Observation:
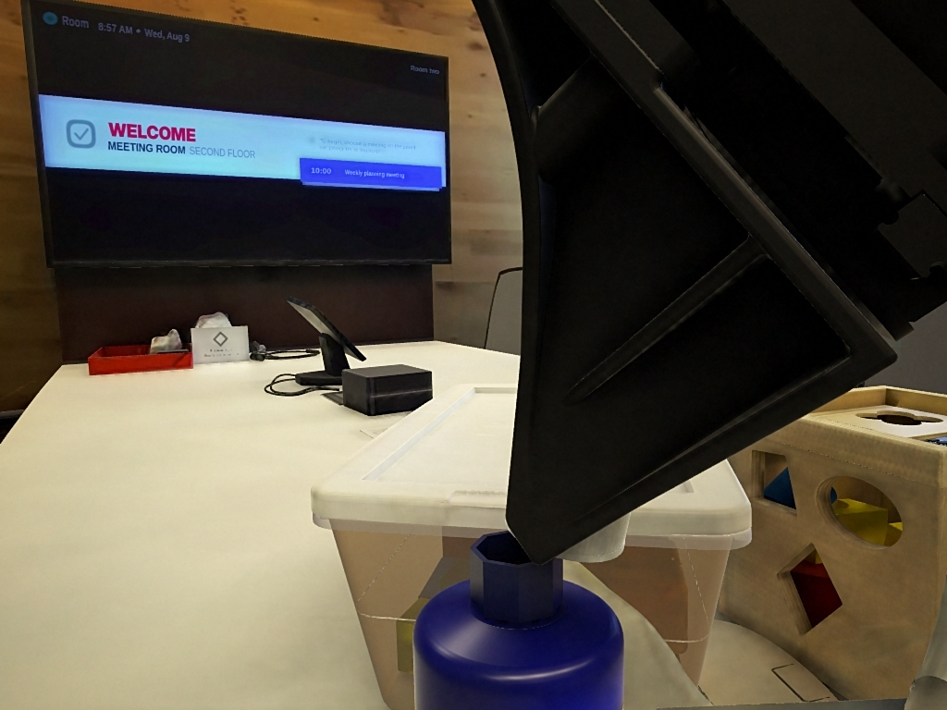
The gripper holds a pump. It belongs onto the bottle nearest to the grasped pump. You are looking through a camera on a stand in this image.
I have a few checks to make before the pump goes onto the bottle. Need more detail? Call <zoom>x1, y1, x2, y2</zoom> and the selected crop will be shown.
<zoom>410, 370, 750, 710</zoom>
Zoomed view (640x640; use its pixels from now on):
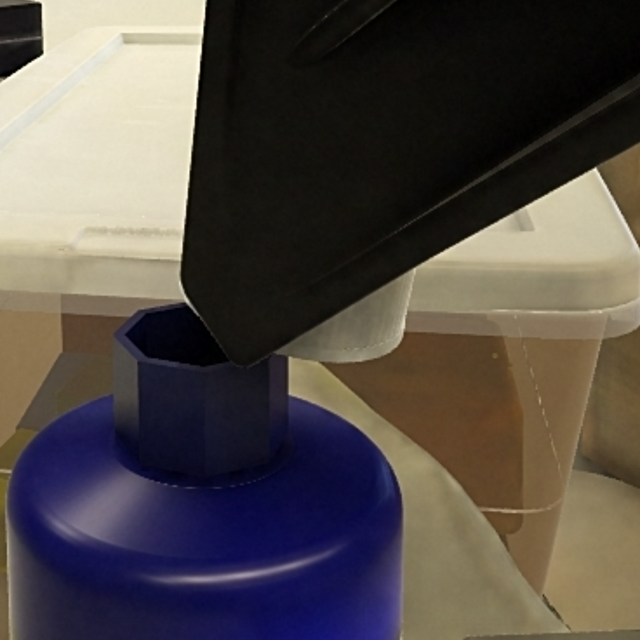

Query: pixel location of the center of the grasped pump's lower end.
x=290, y=304

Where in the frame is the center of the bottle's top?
x=199, y=333

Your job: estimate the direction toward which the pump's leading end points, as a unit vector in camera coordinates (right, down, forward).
[-0.16, 0.97, 0.18]

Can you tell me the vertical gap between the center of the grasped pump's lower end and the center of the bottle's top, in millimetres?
5

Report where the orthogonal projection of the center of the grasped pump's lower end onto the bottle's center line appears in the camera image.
x=199, y=296

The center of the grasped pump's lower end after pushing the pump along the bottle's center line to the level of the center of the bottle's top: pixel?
x=290, y=343

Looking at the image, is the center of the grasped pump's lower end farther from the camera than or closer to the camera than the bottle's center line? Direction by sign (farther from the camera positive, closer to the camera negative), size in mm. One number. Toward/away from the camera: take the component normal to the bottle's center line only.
-2

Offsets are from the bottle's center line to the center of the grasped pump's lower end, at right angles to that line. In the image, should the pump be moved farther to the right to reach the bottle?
No

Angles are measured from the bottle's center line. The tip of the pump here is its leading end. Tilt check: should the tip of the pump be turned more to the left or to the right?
right

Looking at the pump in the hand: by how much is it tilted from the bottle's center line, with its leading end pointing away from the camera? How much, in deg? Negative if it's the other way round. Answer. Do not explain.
3.3

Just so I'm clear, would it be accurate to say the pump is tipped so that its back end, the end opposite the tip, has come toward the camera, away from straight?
Yes
